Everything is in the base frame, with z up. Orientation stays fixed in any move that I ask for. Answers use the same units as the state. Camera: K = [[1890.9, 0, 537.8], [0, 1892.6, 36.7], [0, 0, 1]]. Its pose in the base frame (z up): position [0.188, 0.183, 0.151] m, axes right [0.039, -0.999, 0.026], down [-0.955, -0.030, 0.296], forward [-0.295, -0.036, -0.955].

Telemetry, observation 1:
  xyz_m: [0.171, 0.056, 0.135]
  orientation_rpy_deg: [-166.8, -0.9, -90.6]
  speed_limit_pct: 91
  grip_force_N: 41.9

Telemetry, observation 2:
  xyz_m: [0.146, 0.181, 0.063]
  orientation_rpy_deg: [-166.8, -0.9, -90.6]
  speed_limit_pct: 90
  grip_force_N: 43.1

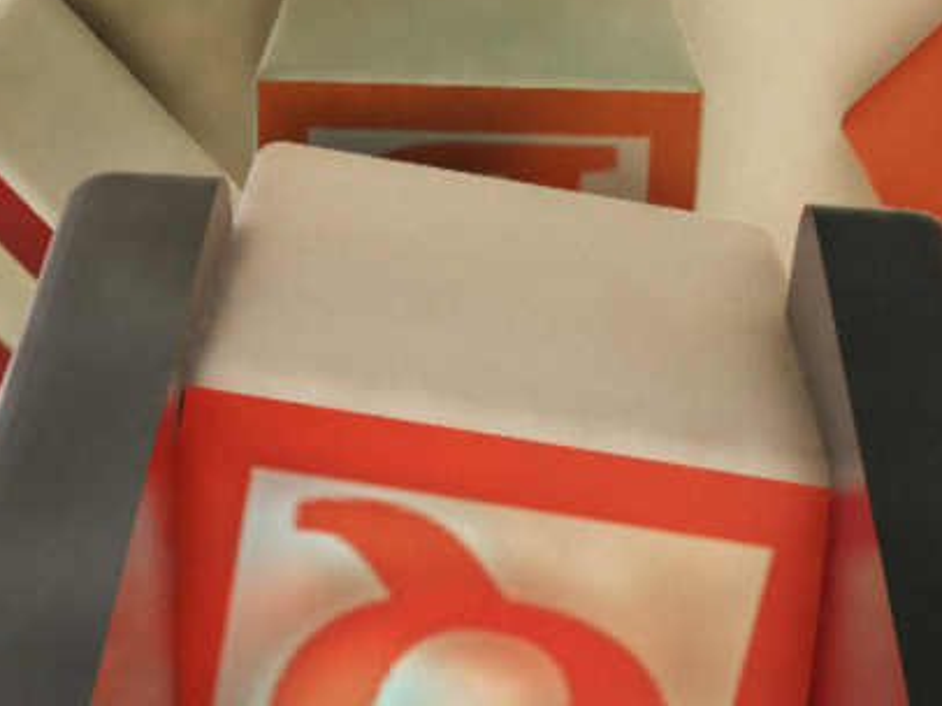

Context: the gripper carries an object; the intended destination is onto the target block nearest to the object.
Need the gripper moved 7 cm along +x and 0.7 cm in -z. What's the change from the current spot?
[0.070, 0.000, -0.007]

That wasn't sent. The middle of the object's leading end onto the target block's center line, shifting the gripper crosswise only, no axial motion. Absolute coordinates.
[0.146, 0.181, 0.063]
